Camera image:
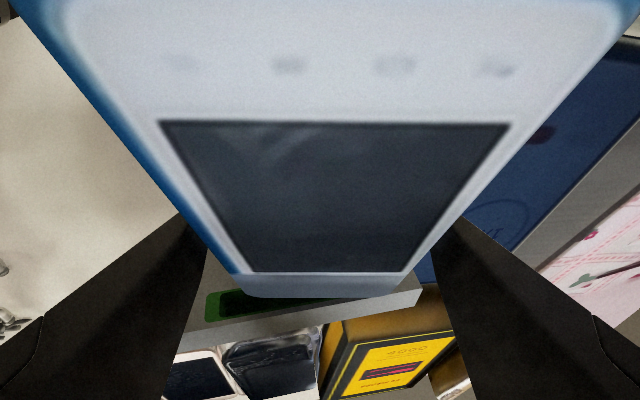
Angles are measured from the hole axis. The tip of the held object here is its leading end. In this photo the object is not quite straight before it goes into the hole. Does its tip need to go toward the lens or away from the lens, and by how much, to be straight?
Toward the lens, 15°
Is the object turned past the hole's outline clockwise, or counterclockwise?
clockwise
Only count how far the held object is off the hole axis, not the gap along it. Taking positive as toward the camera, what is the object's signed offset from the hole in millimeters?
+1 mm
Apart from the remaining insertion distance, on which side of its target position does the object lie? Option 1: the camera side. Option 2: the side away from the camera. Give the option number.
1
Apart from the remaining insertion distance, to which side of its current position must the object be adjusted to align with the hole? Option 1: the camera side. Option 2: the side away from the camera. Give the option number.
2
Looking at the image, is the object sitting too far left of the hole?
No
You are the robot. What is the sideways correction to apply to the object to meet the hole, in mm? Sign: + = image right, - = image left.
-13 mm
